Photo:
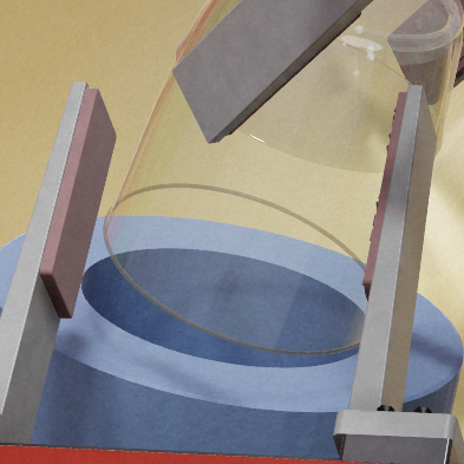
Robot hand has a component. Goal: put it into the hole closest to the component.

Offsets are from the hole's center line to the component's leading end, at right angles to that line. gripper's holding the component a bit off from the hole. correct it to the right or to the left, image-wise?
to the left
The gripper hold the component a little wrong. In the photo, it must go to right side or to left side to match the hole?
Left side
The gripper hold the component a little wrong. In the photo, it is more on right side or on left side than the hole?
Right side
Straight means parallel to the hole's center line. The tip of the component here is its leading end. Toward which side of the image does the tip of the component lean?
Left
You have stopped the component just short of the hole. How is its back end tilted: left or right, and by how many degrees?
Right, 8.9°
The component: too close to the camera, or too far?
Too close
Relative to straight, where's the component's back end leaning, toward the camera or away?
It's leaning toward the camera.
